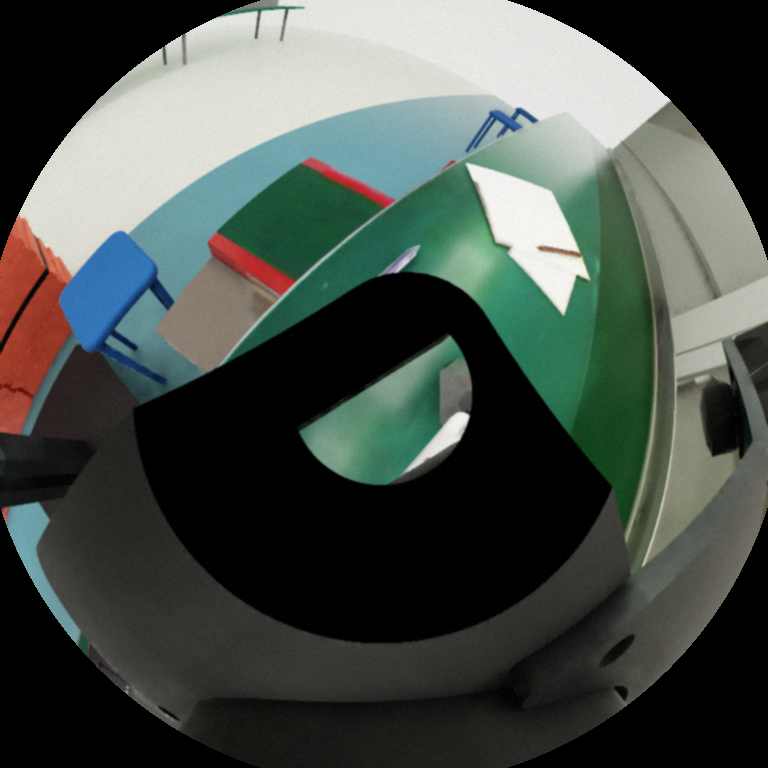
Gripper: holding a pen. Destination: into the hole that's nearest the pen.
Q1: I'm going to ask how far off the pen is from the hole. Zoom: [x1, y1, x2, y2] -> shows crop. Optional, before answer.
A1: [420, 360, 520, 460]
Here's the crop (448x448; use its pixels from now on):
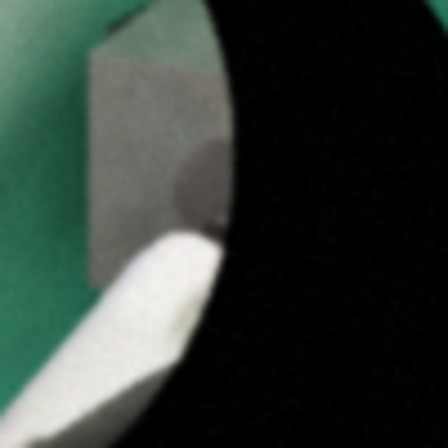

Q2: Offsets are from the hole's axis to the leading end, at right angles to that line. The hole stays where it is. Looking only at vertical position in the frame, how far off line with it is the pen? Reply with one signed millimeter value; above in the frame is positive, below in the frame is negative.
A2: -4.6 mm
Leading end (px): (226, 226)
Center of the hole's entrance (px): (231, 196)
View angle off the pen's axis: 29.6°
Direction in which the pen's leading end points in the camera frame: [0.54, -0.33, 0.78]
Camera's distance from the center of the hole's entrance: 19.9 cm
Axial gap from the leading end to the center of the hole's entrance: 1.4 mm
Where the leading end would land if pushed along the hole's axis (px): (228, 222)
